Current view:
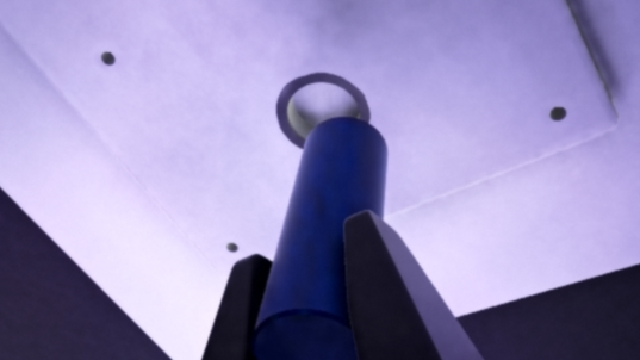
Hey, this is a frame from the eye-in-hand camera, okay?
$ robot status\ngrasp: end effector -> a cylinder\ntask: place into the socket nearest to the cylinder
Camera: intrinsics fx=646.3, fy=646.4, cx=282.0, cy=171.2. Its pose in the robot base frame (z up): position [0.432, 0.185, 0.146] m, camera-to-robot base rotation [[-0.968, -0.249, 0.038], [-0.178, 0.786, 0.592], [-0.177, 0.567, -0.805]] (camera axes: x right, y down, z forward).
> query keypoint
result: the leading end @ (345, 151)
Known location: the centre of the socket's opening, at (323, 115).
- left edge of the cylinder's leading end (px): (305, 143)
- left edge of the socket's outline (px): (287, 107)
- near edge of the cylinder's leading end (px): (354, 116)
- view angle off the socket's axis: 31°
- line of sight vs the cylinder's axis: 33°
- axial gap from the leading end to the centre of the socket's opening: 26 mm
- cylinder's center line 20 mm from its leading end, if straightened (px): (334, 216)
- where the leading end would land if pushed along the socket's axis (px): (357, 89)

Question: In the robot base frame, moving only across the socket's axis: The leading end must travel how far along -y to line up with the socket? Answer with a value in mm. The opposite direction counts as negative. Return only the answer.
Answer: -9

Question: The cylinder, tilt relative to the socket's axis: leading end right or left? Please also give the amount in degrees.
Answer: 1° left

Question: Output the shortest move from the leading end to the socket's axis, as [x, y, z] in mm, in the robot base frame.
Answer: [5.9, 8.7, 0.0]

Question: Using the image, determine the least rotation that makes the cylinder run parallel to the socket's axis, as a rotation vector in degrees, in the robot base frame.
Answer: [-1, 0, 0]

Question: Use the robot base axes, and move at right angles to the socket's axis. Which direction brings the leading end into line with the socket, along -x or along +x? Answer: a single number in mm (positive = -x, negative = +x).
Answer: -6

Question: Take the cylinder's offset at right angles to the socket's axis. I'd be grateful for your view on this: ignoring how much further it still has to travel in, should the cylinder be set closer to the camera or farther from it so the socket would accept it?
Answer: farther

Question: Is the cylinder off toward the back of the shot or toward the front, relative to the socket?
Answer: Toward the front

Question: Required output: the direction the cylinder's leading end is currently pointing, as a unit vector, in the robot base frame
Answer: [0.01, 0.01, -1.00]
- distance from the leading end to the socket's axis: 11 mm
